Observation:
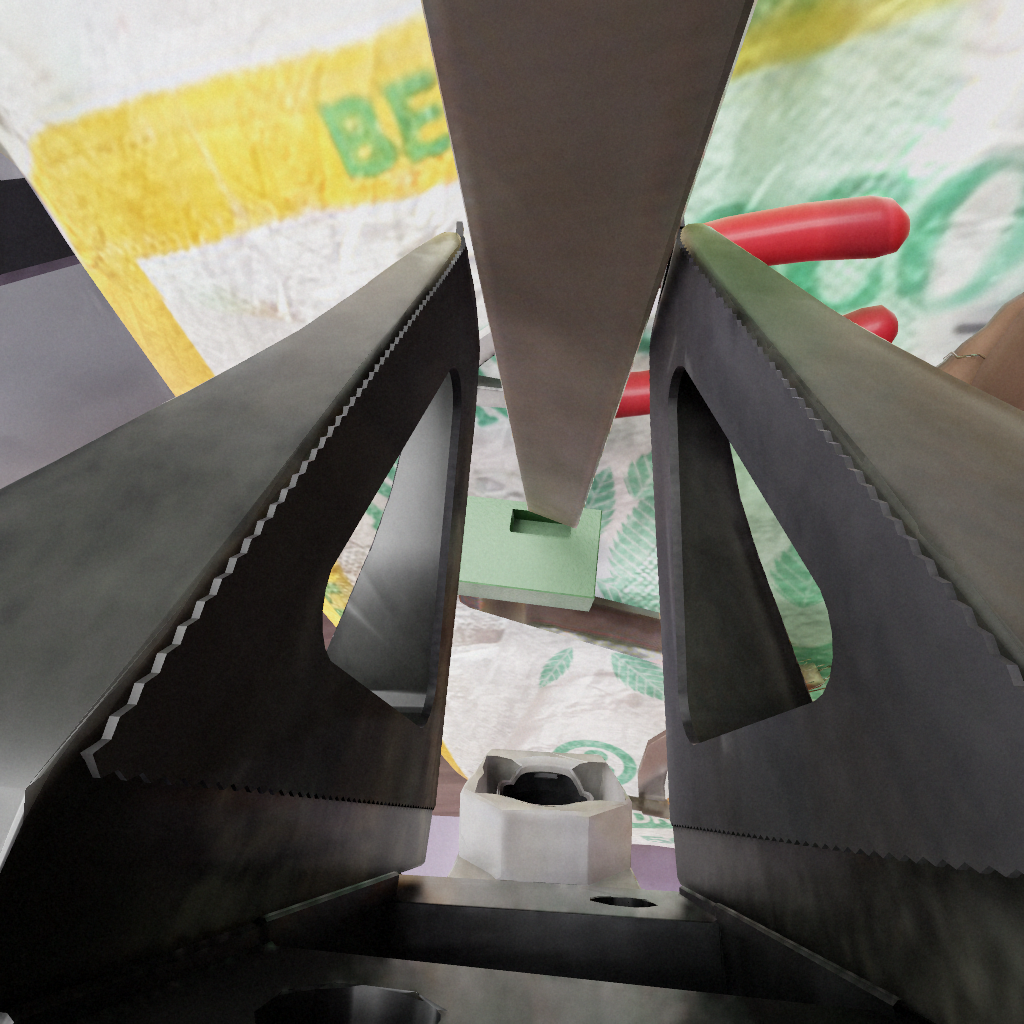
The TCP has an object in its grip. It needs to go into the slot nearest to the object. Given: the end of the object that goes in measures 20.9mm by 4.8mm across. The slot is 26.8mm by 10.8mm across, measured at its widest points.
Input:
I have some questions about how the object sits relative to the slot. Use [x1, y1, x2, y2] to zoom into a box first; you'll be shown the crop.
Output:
[450, 390, 640, 580]
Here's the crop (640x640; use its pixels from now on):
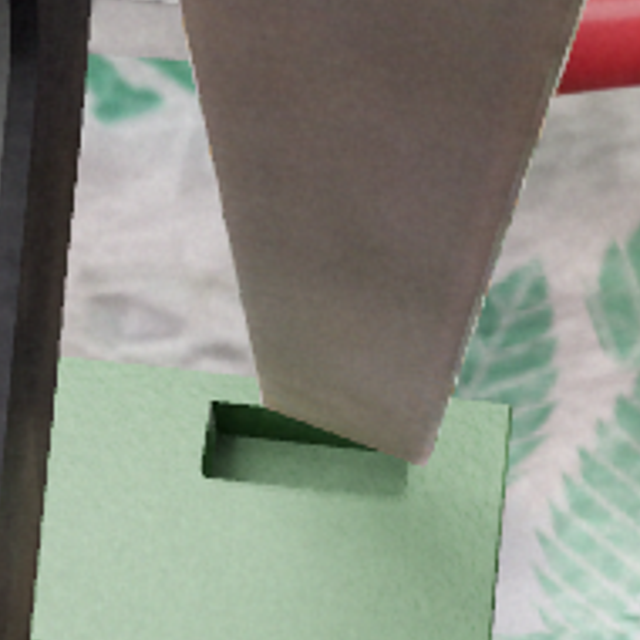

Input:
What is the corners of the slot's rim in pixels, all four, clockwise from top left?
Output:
x=210, y=400, x=412, y=422, x=404, y=500, x=199, y=477

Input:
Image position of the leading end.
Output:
x=349, y=419

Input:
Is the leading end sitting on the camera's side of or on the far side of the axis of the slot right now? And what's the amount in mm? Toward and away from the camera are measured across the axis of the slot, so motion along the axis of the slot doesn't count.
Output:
4.6 mm to the camera's side

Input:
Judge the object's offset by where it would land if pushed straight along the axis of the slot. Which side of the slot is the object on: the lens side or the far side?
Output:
the lens side

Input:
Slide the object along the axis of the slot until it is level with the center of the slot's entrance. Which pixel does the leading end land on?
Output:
x=348, y=482

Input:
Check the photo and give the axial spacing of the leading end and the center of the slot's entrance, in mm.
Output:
24.6

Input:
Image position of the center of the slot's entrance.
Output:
x=306, y=449

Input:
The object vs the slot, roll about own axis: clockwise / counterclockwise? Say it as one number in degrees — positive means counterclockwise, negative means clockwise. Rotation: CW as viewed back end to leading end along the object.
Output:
-15

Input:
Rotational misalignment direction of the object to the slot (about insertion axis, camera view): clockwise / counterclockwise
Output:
clockwise

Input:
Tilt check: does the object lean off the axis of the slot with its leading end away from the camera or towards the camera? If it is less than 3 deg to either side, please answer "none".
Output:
Away

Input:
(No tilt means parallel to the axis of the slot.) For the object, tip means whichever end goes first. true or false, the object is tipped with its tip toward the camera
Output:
false

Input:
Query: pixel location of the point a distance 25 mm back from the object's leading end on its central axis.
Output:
x=350, y=367

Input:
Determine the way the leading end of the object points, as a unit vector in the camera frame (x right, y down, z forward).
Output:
[0.07, 0.22, 0.97]
